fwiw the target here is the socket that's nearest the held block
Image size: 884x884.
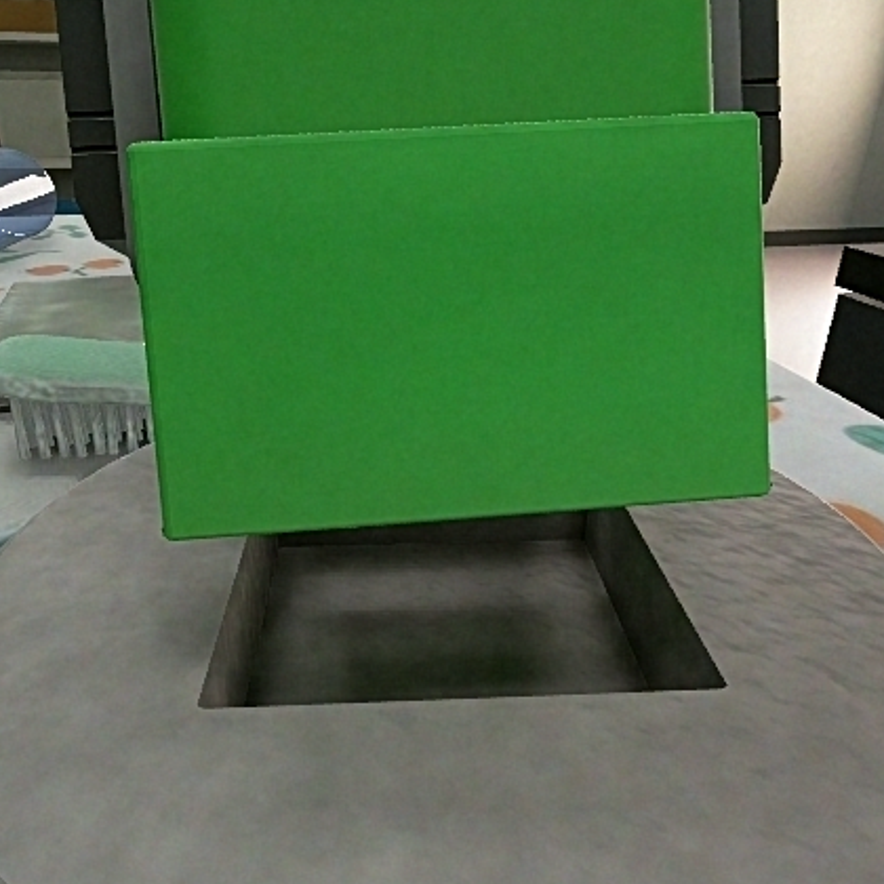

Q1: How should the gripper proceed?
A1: Swing the held block's tail end 5° to the right and 22° toward the viewer, pivoting on its bottom. Shift the held block 6.2 mm away from the viewer. Then slide it straight in.
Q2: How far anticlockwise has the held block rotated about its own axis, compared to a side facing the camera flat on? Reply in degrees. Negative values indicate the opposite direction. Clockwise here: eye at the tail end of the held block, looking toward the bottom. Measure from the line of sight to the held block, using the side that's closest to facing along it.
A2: 4
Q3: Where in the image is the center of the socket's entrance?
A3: (447, 546)
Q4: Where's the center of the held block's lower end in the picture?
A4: (451, 481)
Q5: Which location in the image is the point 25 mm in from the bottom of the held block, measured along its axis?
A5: (439, 304)
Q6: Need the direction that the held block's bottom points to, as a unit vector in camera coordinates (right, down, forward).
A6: [0.07, 0.99, 0.08]
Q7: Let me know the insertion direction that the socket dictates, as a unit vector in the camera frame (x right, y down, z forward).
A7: [-0.01, 0.89, 0.45]
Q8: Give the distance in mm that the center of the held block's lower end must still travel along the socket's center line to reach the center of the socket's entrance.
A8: 15.3 mm
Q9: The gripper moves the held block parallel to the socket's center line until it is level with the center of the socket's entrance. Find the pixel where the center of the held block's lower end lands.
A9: (448, 569)
